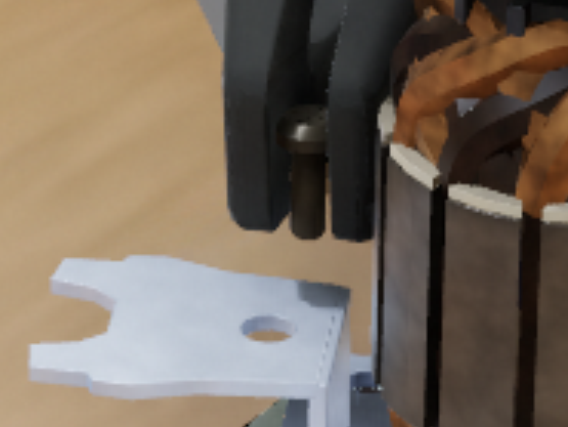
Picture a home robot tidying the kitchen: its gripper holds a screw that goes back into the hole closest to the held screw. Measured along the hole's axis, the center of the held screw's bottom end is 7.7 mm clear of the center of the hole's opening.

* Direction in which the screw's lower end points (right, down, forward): [-0.01, 0.89, 0.46]
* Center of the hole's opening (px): (268, 328)

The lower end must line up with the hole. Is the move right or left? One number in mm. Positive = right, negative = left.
-2.9

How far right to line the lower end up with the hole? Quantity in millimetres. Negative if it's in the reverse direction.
-2.9

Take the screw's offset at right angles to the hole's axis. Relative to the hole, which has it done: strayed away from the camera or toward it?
away

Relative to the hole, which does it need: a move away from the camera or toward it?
toward
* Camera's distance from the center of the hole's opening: 49.0 cm
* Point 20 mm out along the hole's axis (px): (272, 98)
